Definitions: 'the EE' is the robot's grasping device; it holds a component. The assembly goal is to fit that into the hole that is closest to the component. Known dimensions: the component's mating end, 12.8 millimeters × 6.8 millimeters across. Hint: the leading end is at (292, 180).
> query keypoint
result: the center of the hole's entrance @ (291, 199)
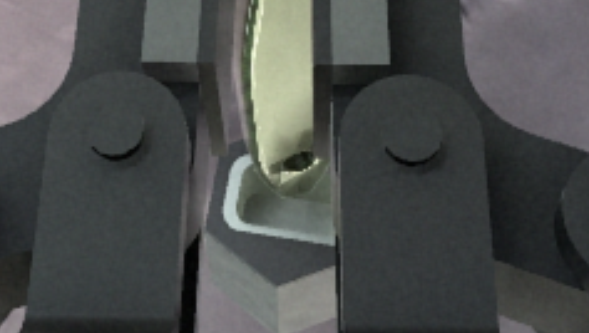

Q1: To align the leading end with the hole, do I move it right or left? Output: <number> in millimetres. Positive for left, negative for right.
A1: 0.2

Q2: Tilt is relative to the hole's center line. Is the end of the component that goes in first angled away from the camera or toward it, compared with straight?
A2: toward

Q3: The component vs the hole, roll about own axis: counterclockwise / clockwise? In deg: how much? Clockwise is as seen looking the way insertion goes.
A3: 28° counterclockwise

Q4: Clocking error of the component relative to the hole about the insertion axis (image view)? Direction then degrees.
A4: CCW 28 deg

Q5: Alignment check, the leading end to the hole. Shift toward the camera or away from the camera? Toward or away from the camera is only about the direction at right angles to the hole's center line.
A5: Toward

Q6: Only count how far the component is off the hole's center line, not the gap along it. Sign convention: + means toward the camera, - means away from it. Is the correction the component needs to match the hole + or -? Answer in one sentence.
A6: The correction is +.
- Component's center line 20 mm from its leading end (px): (290, 110)
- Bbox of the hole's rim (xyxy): [233, 160, 348, 238]
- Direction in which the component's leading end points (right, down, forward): [0.07, 0.64, 0.77]
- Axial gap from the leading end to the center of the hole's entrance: 2.5 mm
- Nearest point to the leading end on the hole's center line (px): (291, 192)
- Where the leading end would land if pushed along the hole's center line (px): (292, 187)
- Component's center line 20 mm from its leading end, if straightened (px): (291, 120)
